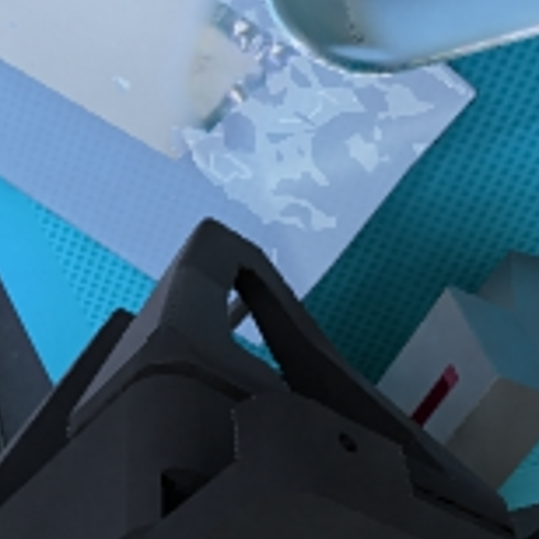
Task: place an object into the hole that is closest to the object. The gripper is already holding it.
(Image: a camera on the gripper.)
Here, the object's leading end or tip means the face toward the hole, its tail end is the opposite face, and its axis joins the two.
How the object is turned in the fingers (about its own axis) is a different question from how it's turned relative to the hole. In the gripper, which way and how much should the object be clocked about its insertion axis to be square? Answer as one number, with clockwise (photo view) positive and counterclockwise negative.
5°
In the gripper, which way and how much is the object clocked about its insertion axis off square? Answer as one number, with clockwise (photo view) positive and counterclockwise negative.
-5°
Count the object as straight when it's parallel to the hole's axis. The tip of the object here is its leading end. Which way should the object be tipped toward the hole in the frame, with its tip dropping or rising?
rising
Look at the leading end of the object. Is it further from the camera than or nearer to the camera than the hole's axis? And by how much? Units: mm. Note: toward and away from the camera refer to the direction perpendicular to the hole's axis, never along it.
14.7 mm further
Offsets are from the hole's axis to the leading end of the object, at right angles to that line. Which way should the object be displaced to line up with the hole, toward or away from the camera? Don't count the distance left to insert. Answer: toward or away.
toward
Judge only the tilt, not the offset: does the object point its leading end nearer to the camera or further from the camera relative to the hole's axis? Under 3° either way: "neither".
neither
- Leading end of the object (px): [251, 340]
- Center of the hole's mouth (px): [408, 431]
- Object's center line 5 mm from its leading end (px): [232, 328]
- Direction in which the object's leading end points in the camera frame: [0.79, 0.57, 0.20]
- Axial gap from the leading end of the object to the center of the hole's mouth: 33.3 mm
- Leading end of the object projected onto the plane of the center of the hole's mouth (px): [385, 391]
